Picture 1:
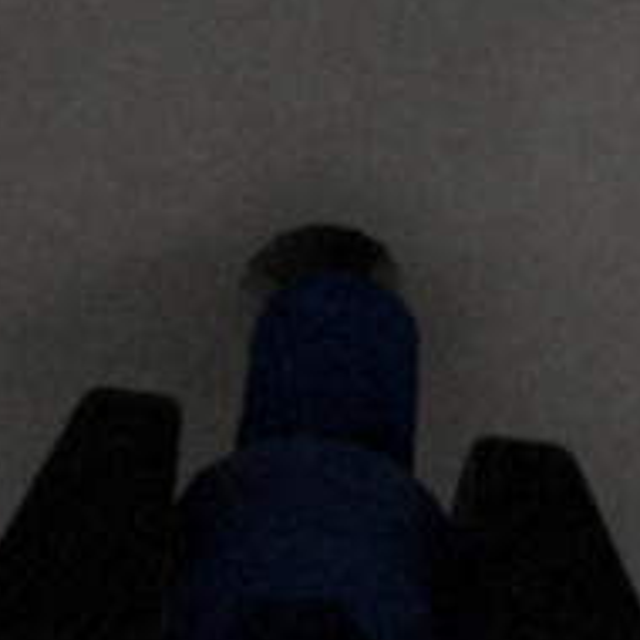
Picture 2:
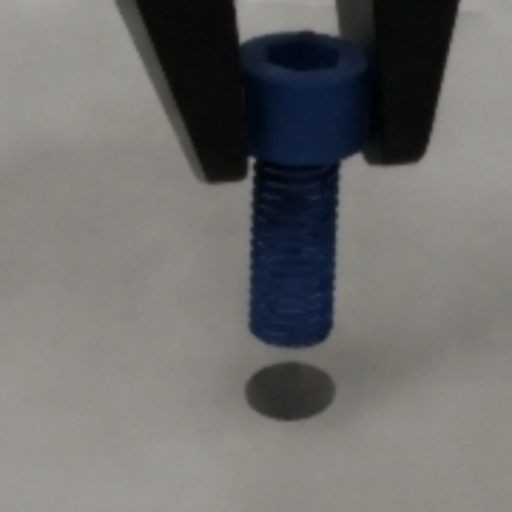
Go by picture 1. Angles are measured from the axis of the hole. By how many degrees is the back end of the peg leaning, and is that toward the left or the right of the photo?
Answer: 6°, toward the left.

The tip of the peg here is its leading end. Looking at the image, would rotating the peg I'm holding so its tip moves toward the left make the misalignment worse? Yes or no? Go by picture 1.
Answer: No

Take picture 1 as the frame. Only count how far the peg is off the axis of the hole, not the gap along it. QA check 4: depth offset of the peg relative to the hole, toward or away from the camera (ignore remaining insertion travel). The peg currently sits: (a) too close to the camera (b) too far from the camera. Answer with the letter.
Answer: a

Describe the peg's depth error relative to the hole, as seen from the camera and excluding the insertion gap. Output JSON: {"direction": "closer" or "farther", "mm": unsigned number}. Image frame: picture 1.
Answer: {"direction": "closer", "mm": 2}

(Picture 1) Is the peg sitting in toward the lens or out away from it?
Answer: in

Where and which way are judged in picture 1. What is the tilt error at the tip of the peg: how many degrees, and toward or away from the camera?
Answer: 5° toward the camera
